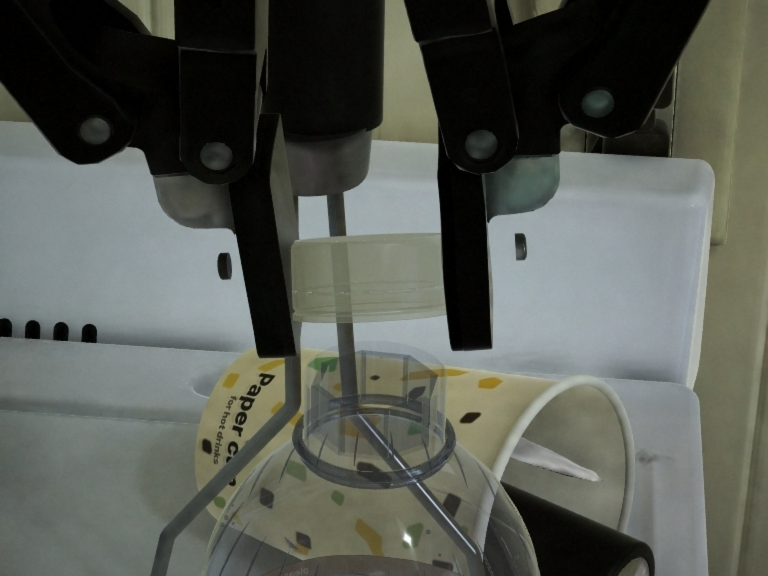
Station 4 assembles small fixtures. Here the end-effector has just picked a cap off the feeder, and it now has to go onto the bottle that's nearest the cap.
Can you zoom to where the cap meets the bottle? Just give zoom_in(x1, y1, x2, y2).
zoom_in(210, 210, 480, 480)
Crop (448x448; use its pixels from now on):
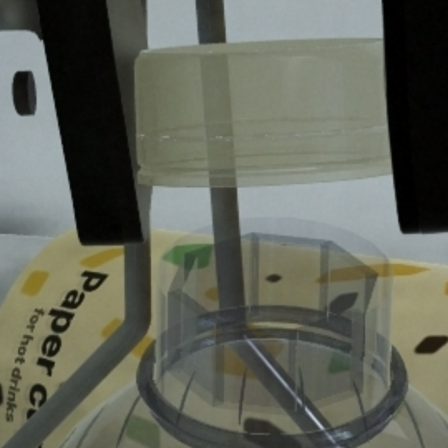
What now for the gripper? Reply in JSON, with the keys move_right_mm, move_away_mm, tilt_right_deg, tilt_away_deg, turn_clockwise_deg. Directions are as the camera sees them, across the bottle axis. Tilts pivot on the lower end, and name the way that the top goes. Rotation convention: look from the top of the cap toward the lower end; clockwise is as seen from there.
{"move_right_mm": 0.6, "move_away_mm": -0.2, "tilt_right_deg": 4, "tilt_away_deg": -23, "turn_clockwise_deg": 0}
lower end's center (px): (270, 175)
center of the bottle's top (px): (274, 282)
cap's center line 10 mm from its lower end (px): (266, 77)
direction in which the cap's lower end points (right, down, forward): [0.05, 1.00, 0.06]
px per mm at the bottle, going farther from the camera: 4.7
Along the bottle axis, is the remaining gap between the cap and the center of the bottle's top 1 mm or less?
no
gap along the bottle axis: 12 mm
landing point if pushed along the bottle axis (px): (268, 281)
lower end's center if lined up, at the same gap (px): (276, 176)
